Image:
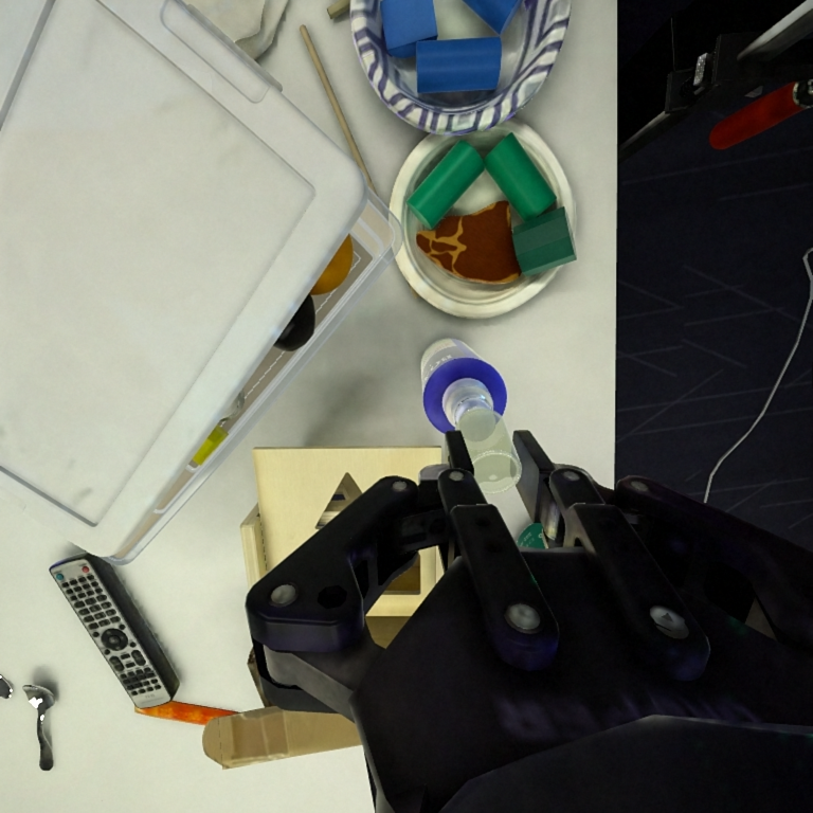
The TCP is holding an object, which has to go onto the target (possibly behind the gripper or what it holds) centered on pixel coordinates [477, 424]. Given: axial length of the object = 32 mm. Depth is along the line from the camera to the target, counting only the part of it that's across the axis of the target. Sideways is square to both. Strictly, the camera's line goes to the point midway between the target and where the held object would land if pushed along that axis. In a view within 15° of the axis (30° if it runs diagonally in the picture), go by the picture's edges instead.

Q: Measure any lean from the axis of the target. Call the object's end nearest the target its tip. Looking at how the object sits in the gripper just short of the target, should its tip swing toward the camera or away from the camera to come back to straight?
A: Its tip should swing 12° away from the camera.
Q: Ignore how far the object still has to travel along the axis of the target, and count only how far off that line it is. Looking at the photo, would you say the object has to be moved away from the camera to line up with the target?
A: No
